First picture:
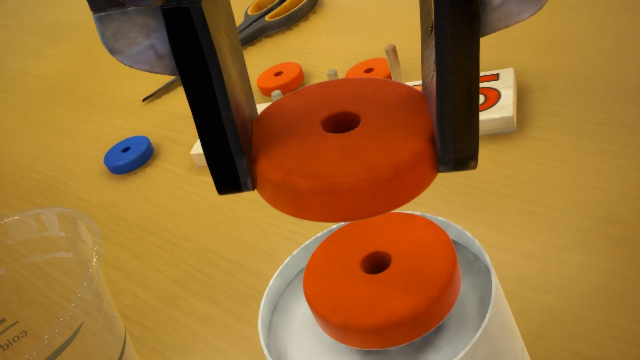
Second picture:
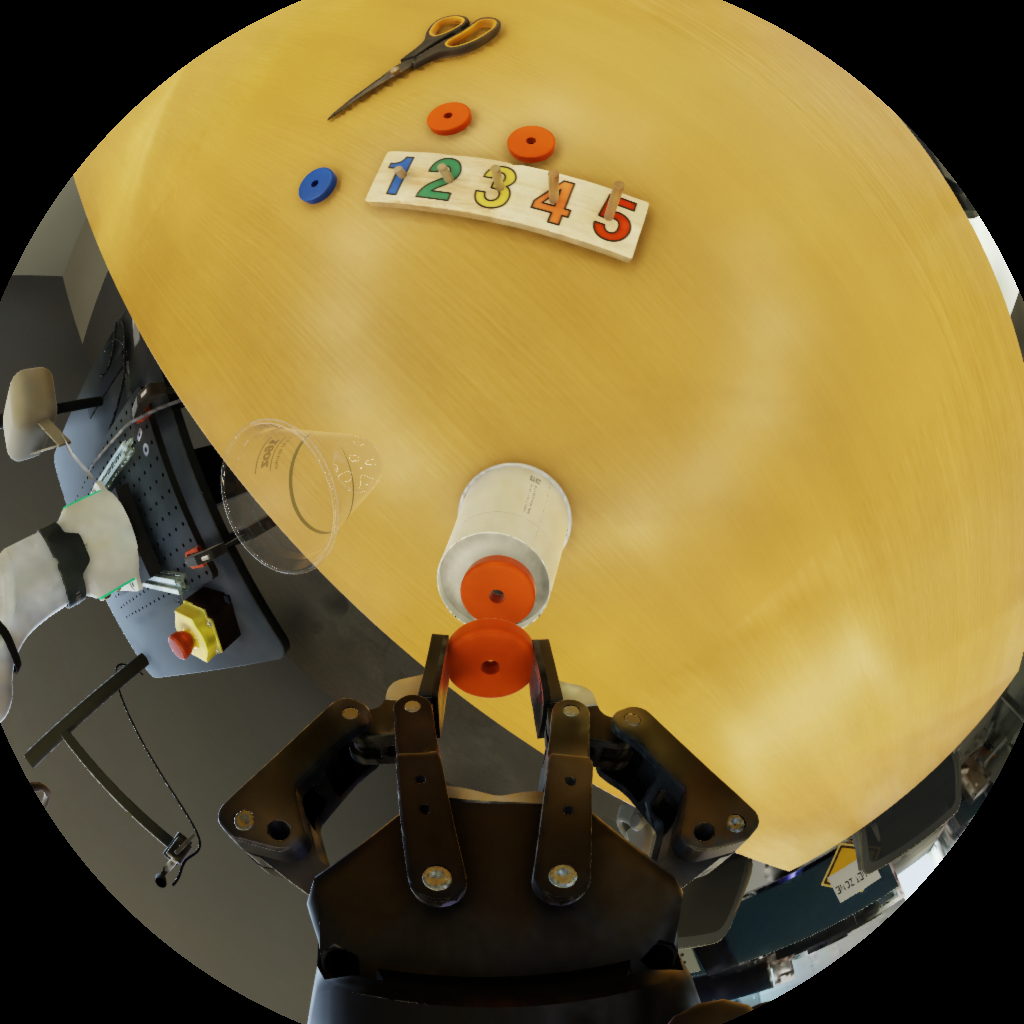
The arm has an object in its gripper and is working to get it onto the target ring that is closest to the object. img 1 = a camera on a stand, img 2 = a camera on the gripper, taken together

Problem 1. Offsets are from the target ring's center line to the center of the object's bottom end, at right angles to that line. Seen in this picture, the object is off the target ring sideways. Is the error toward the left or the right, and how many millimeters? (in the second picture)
Toward the right, 4.0 mm

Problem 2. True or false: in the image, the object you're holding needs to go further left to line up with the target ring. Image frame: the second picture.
True

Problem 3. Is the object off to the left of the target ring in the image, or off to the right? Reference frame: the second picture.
It's off to the right.

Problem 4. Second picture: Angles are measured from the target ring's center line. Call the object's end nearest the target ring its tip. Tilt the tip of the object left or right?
Right

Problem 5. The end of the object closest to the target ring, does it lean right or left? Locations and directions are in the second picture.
It leans left.

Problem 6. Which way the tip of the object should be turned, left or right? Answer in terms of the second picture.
It should be turned to the right.

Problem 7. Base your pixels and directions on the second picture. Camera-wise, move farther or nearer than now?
Nearer
